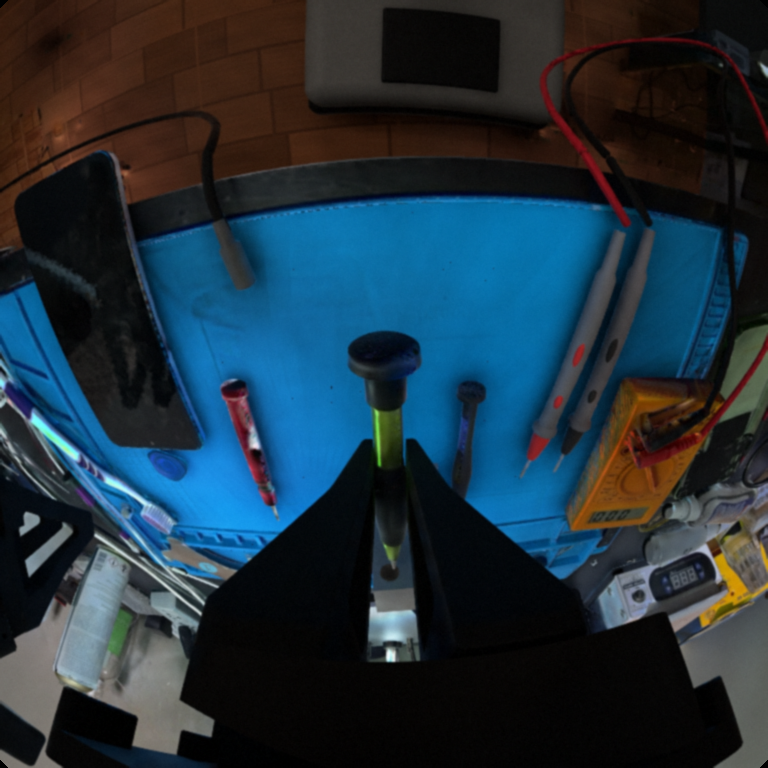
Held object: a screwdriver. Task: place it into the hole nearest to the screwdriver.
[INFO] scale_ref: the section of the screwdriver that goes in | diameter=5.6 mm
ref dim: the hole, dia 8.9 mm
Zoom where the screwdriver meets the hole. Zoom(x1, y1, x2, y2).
zoom(350, 510, 450, 610)
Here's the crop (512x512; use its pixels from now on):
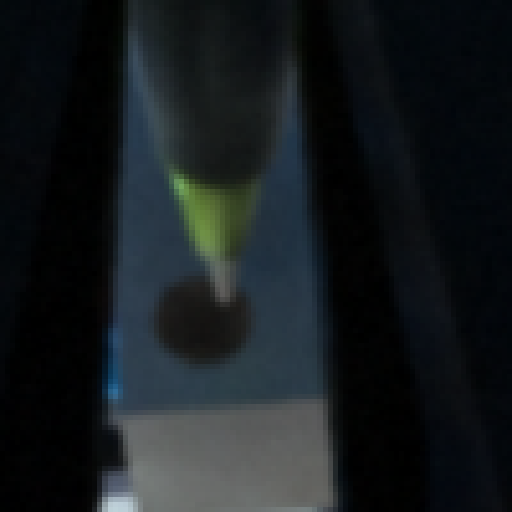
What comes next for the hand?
Shift the screwdriver 2 mm left. Then slide it straight in.
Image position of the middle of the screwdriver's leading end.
(225, 298)
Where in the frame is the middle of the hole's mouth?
(203, 319)
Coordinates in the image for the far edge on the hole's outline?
(200, 275)
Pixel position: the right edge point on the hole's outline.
(254, 315)
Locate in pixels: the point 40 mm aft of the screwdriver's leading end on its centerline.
(213, 47)
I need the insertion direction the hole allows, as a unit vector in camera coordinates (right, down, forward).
[0.05, 0.81, 0.58]
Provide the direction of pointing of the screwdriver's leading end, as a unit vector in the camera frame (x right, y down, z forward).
[0.04, 0.82, 0.57]
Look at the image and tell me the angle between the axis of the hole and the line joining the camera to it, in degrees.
25 degrees
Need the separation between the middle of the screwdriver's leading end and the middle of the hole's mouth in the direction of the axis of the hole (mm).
3 mm
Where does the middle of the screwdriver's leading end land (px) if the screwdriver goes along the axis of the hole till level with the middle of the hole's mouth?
(226, 313)
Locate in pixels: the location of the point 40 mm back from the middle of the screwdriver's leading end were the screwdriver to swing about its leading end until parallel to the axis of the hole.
(211, 54)
